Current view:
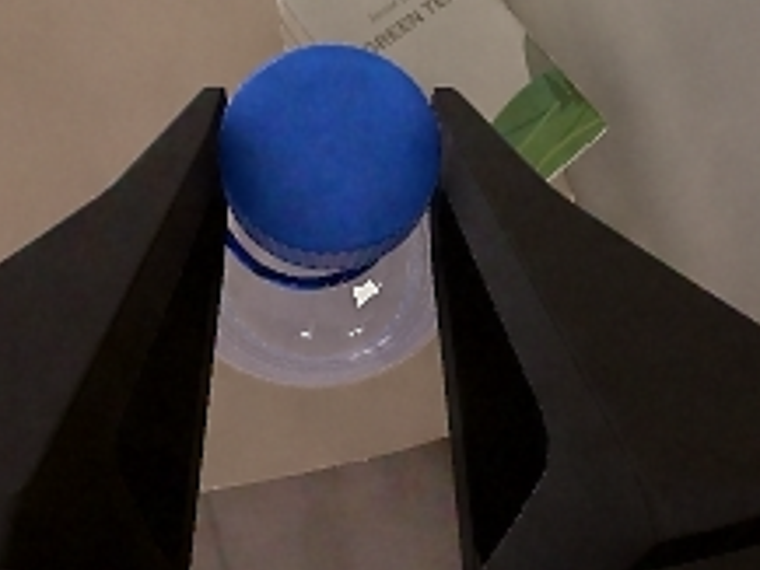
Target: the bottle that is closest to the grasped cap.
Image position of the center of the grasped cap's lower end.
(328, 168)

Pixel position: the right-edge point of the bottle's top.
(397, 183)

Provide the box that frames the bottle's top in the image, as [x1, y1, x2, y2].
[219, 102, 395, 271]

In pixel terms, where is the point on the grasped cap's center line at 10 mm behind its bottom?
(329, 148)

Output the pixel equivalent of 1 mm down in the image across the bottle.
6.7

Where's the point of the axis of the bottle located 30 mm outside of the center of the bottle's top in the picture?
(302, 138)

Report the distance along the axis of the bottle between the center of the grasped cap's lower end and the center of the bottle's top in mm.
Unclear from nearly end-on: about 0 to 10 mm. A look from the side would settle it.

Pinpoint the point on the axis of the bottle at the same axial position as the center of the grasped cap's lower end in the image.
(306, 180)

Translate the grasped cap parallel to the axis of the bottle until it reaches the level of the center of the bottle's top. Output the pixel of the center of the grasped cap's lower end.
(328, 173)

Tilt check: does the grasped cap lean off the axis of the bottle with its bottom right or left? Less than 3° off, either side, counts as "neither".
neither

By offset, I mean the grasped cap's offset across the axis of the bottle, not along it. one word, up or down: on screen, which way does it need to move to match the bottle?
down

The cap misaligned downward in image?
No
